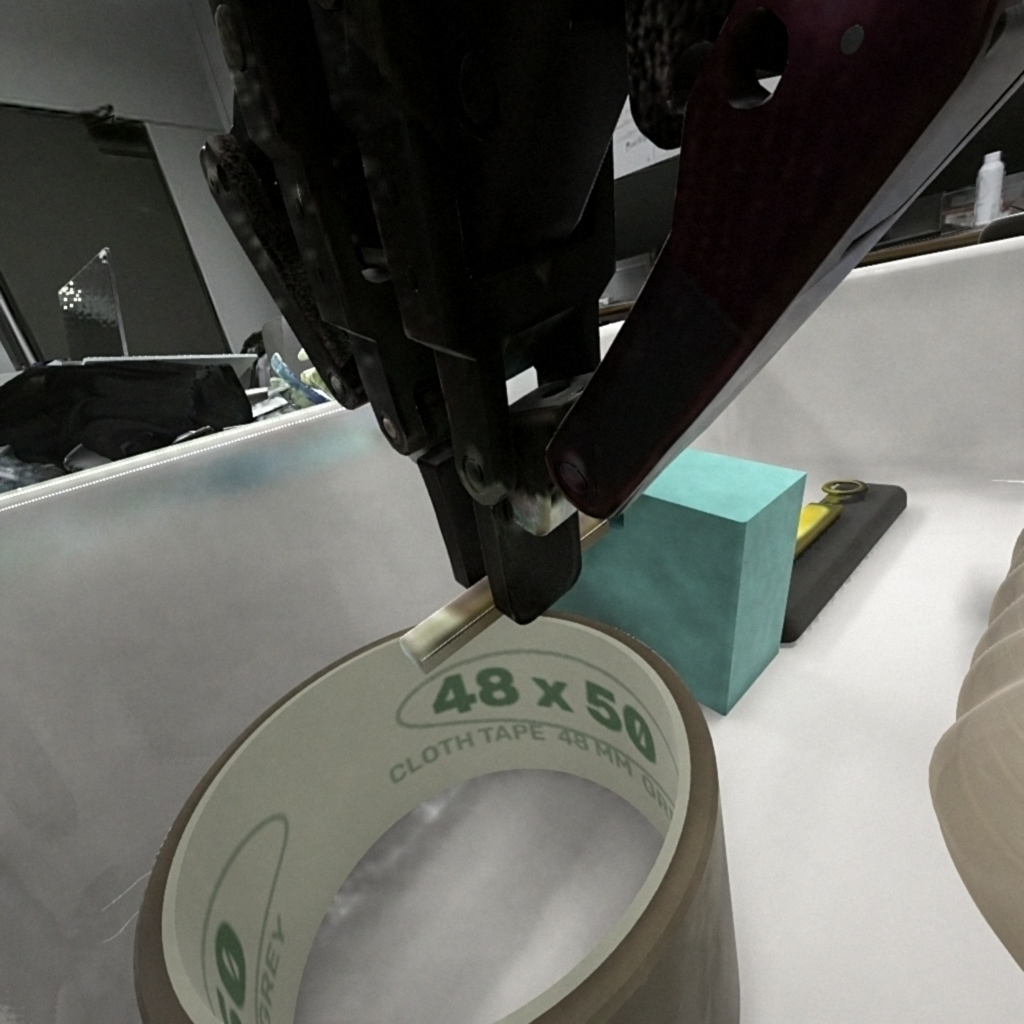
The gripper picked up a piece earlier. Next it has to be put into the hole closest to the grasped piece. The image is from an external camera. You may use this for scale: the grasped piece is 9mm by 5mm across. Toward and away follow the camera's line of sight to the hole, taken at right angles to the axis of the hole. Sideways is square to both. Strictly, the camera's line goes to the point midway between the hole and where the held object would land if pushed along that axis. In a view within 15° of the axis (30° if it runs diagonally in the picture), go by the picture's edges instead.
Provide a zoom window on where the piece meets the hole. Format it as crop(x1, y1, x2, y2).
crop(550, 450, 650, 550)
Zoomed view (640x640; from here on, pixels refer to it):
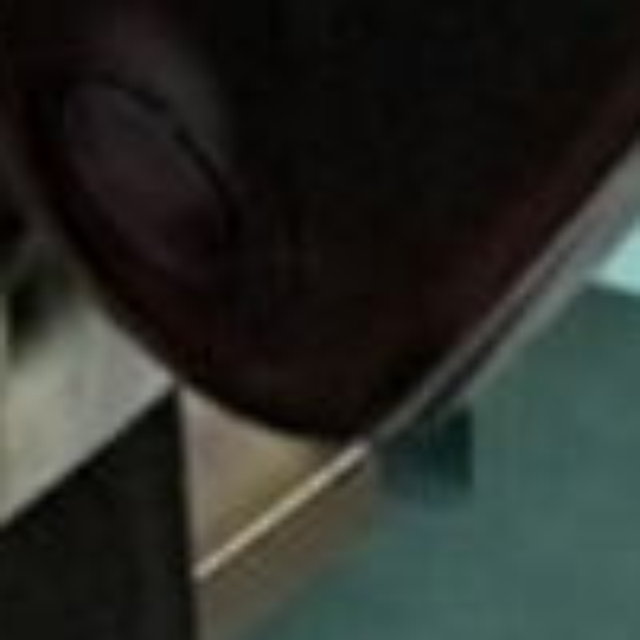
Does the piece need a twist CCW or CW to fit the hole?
It needs an 11° twist CCW.
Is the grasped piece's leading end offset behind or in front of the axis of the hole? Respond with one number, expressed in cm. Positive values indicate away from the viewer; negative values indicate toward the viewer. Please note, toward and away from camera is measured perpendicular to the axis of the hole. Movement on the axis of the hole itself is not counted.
-0.13
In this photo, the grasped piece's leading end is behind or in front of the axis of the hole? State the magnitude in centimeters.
0.13 cm in front
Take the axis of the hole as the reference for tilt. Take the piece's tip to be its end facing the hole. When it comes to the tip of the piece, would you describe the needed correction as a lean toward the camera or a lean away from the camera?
Away
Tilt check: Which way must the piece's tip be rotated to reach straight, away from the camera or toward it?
The tip must be rotated 6° away from the camera.
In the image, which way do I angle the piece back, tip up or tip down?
Tip down
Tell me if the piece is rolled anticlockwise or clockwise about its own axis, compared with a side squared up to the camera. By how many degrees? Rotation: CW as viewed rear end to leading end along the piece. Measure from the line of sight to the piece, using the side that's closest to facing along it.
36 degrees anticlockwise
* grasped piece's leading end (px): (295, 442)
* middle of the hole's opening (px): (372, 424)
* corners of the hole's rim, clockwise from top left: (274, 326), (471, 390), (473, 524), (279, 455)
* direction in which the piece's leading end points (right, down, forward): [0.73, -0.48, 0.49]
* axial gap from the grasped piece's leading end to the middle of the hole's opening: 0.55 cm
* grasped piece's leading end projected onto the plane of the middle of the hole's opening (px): (378, 392)
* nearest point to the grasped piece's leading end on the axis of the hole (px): (289, 474)
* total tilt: 8 degrees
